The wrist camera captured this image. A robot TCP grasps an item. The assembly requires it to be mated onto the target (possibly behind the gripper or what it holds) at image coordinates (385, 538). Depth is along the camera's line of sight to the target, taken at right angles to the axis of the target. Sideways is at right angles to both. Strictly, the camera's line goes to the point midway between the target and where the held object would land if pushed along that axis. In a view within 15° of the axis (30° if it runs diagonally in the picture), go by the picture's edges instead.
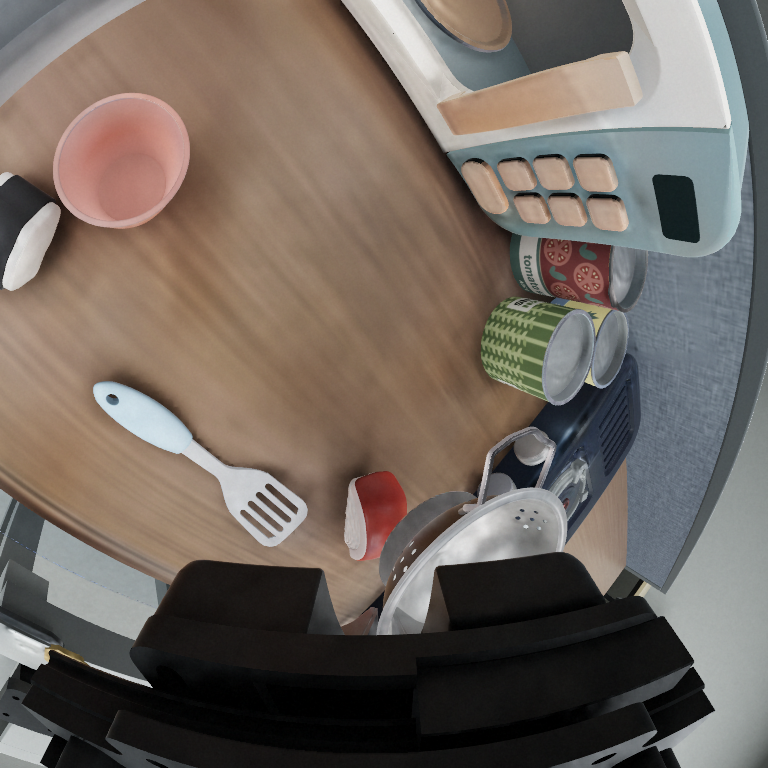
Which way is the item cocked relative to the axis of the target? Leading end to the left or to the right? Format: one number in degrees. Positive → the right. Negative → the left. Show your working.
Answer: Leading end at (435, 545)
10 mm back along its center line: (447, 557)
If it were straight, that would be at (448, 558)
The difference has a component of 0.4 px to the left
At about 2.19 px/mm, that's 0.4 / 2.19 = 0.2 mm
Its tail end leans asin(0.2 / 10) = 1° that way, so its leading end points to the right
Answer: 1

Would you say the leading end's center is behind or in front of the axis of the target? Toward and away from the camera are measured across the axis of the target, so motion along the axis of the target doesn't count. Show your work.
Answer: Leading end at (435, 545), target at (385, 538)
Gap along the axis ≈ 35.4 mm
Pushed straight on, it lands at (394, 506)
Its miss has a component of 16.9 px toward the viewer
Scale that way ≈ 1.13 px/mm
Offset = 16.9 / 1.13 = 15.0 mm
Answer: In front

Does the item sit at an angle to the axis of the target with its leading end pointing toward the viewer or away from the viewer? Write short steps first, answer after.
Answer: If it were straight, the item would be seen about 59° from end-on
It's seen about 52° from end-on
Its tail end leans 59 - 52 = 7° toward the viewer, so its leading end points away from the viewer
Answer: Away

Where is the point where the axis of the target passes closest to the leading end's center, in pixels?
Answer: (423, 578)
